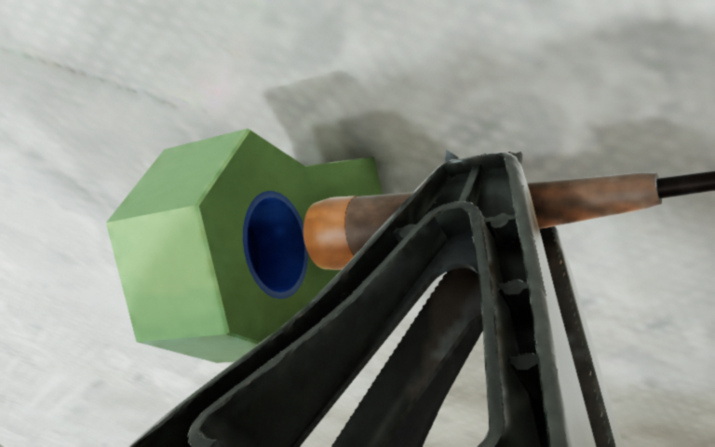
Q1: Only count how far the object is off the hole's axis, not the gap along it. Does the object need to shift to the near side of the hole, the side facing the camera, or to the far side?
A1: near
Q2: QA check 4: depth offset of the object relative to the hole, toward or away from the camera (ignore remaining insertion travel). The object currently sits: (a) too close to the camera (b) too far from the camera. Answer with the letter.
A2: b
